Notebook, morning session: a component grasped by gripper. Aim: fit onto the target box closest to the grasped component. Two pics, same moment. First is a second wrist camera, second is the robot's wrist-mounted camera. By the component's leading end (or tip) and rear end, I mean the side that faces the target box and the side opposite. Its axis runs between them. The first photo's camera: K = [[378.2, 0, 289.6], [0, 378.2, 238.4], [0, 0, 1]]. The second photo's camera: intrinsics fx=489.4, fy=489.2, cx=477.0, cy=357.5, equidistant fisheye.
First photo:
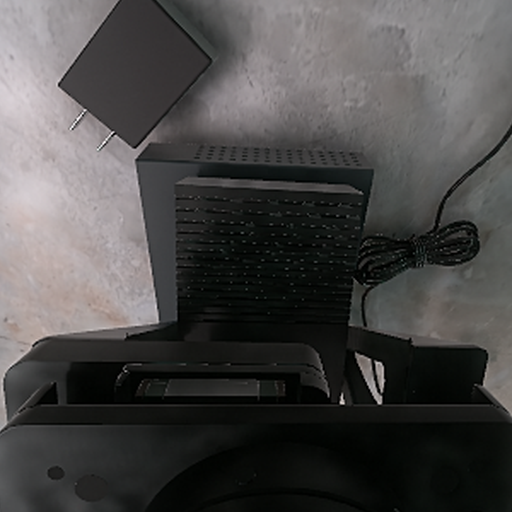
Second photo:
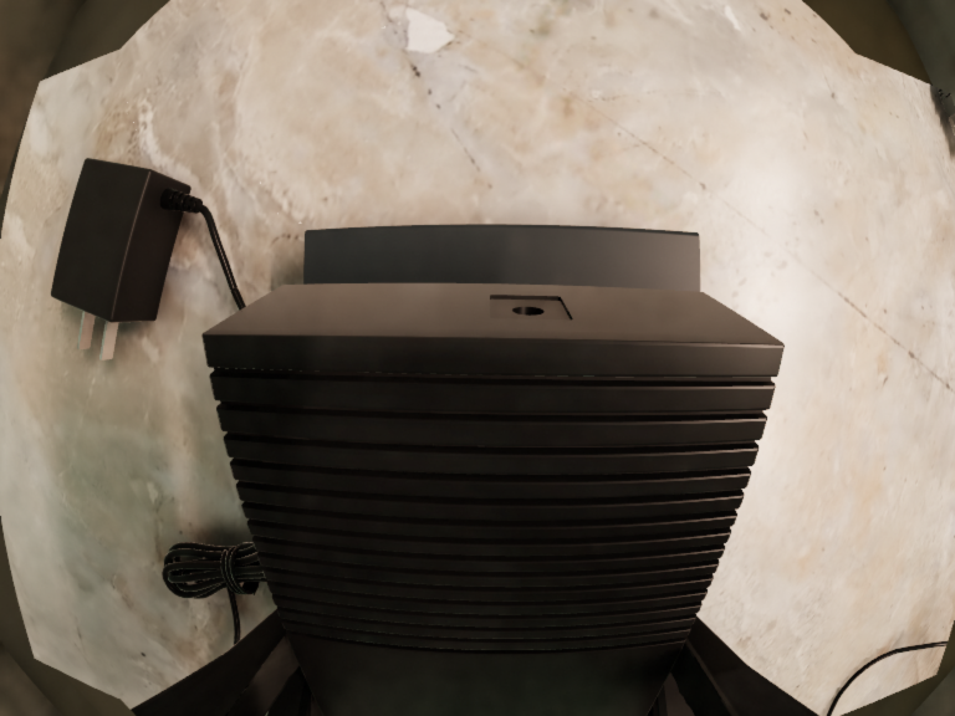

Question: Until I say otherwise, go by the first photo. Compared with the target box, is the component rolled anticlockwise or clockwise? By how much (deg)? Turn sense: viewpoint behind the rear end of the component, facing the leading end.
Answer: Clockwise, 0.8°

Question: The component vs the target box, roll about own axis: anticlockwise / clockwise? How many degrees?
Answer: Clockwise, 0.8°

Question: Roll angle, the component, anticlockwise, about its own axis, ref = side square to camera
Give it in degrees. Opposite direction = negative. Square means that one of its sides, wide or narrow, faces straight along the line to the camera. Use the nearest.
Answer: -3.4

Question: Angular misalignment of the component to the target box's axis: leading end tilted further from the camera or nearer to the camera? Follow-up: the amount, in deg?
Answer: Further, 16.4°

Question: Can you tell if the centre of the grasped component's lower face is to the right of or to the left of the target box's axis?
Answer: Right

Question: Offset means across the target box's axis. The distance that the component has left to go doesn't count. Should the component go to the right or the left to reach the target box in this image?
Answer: The left

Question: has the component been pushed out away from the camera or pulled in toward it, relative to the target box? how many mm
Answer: pulled in toward the camera, 6 mm

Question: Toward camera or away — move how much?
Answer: 6 mm away from the camera.
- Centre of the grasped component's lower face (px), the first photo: (262, 331)
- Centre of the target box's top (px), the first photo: (254, 308)
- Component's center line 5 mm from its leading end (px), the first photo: (262, 337)
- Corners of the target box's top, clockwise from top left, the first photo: (133, 159), (376, 170), (330, 403), (170, 404)
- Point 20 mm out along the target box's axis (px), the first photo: (253, 337)
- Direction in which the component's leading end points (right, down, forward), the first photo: [-0.08, -0.26, 0.96]
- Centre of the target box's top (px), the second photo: (502, 538)
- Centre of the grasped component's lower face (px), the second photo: (486, 604)
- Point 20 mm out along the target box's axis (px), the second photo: (504, 576)
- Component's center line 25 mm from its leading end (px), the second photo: (484, 700)
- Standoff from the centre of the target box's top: 22 mm
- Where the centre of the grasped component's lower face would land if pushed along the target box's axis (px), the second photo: (486, 558)
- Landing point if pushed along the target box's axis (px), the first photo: (262, 300)

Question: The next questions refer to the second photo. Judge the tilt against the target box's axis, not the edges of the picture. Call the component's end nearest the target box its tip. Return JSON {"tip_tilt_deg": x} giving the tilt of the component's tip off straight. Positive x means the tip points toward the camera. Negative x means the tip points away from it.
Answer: {"tip_tilt_deg": 16.3}

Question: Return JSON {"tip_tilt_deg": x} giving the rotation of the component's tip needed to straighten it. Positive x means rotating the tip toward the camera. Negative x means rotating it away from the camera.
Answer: {"tip_tilt_deg": -16.3}
